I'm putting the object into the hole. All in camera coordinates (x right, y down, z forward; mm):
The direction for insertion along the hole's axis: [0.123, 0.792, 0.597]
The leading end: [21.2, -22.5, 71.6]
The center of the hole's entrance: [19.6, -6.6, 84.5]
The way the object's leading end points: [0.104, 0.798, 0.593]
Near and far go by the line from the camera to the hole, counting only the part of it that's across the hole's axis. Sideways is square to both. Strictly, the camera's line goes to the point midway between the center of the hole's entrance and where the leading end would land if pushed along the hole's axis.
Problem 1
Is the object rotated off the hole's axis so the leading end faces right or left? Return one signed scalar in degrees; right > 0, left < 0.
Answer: -1
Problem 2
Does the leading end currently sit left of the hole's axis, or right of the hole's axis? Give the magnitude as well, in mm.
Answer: Right, 4.2 mm
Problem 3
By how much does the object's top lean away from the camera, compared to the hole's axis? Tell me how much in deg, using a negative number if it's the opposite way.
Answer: +1
